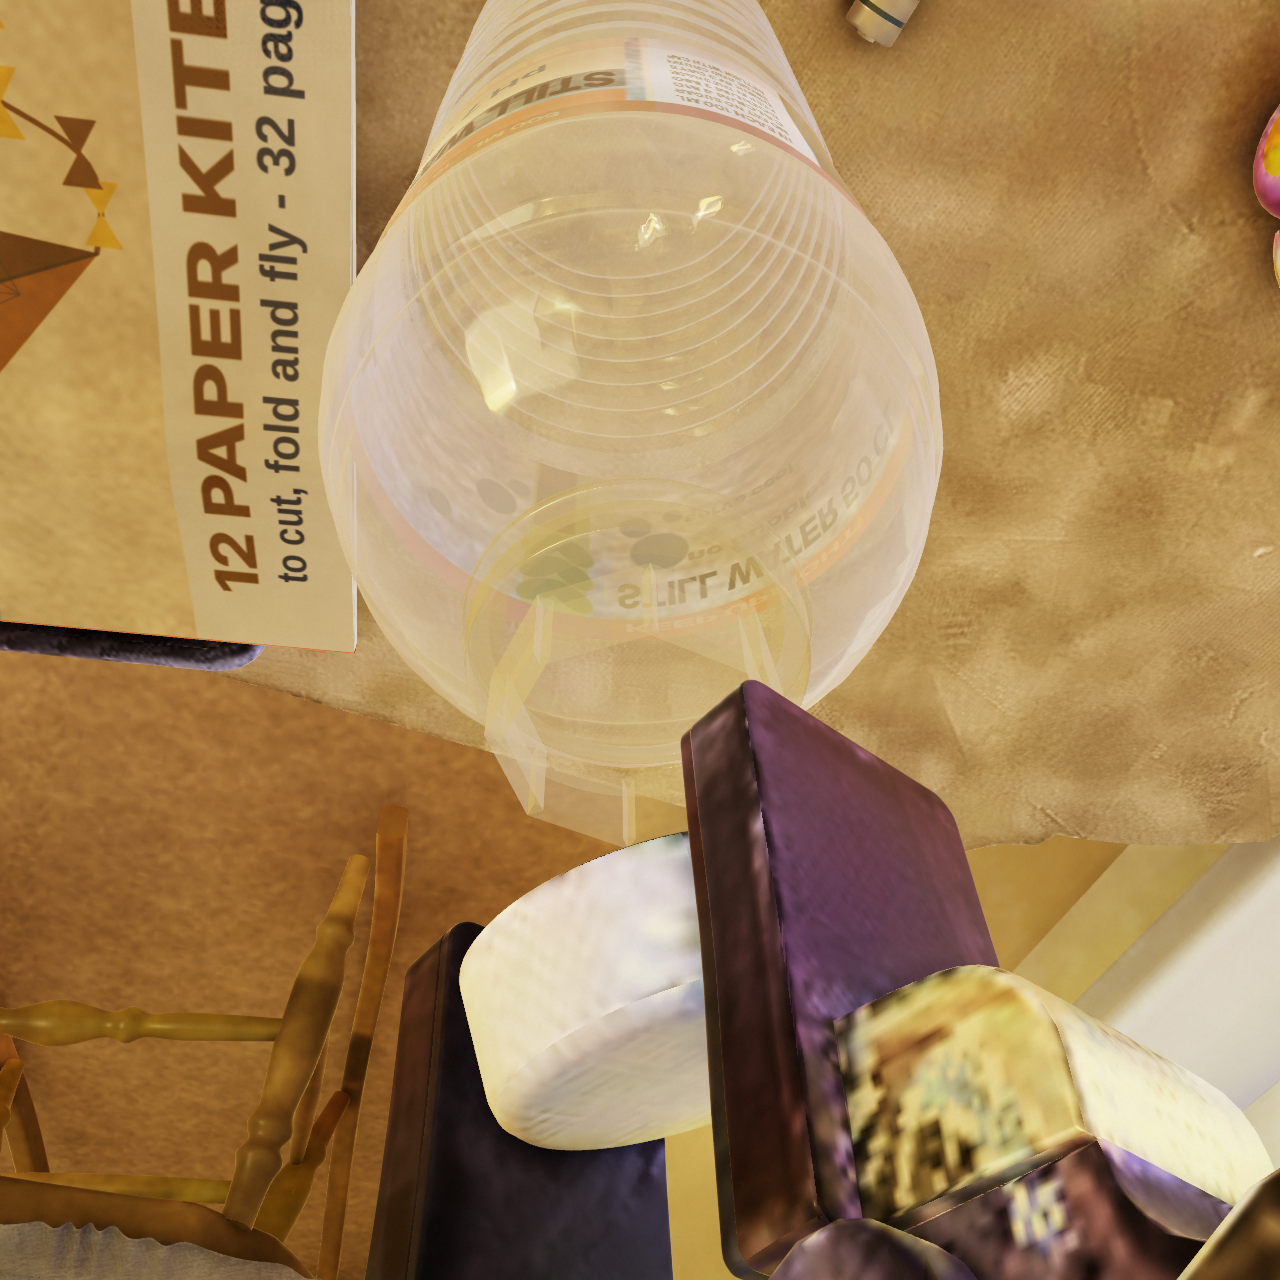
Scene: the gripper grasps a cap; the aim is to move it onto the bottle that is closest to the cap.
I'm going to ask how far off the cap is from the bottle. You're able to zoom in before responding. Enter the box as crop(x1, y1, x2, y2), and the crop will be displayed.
crop(270, 520, 1030, 1280)
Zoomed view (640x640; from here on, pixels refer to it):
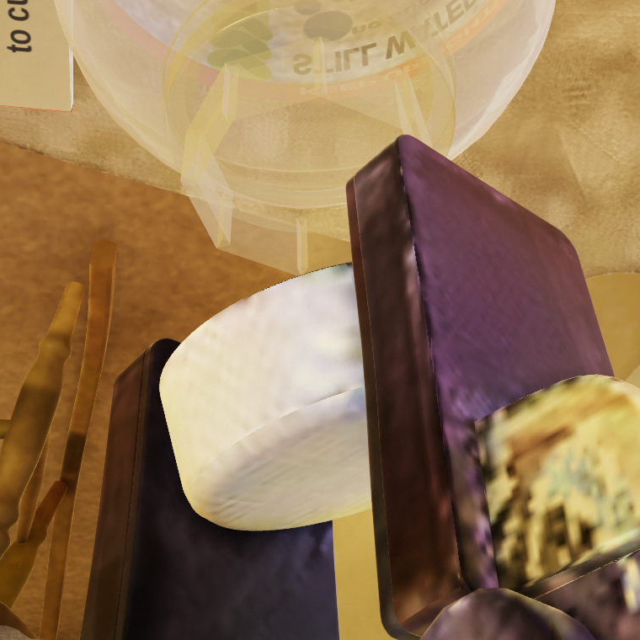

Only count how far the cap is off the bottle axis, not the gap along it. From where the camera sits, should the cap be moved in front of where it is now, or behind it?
in front

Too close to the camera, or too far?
Too far.

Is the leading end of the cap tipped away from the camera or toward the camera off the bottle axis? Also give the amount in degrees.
Toward, 15 degrees

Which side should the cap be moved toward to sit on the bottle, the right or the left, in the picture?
left

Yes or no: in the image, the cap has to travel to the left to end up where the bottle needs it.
Yes

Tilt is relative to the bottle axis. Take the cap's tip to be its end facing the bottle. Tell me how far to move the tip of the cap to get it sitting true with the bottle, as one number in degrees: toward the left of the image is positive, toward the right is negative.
-15°
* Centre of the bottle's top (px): (311, 188)
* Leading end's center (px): (323, 346)
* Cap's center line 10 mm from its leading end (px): (357, 455)
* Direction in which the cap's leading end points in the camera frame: [-0.28, -0.76, 0.59]
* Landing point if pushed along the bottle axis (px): (319, 248)
